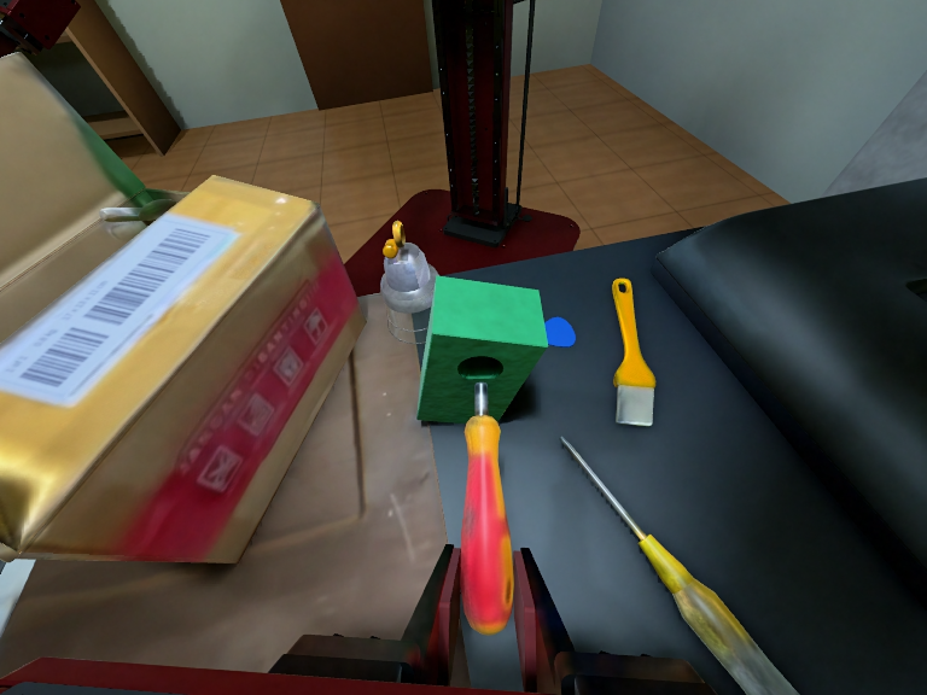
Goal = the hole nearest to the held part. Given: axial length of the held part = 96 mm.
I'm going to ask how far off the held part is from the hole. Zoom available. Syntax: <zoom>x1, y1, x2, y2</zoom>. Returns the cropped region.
<zoom>340, 340, 570, 570</zoom>
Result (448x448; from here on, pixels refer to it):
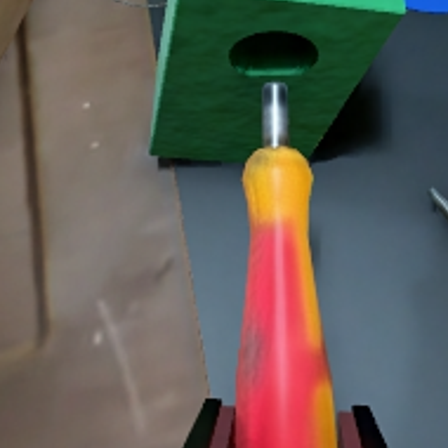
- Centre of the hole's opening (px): (273, 56)
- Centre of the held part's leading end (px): (274, 85)
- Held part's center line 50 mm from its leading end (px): (280, 306)
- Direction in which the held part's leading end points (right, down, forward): [-0.01, -0.92, 0.39]
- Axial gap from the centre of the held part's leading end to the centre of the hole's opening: 6.9 mm
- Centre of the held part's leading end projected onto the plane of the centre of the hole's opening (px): (273, 61)
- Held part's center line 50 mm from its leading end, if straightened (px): (280, 301)

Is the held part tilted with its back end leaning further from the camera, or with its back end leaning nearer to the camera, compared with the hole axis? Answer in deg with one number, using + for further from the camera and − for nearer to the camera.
13

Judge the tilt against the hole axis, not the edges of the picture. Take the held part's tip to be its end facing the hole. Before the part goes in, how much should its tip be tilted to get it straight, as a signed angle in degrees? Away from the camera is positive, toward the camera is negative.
+13°

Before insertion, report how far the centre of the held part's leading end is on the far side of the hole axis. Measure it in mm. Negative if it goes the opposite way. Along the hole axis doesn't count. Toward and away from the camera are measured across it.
2.2

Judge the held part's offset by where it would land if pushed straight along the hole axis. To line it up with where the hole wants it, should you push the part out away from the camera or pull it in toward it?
Pull in
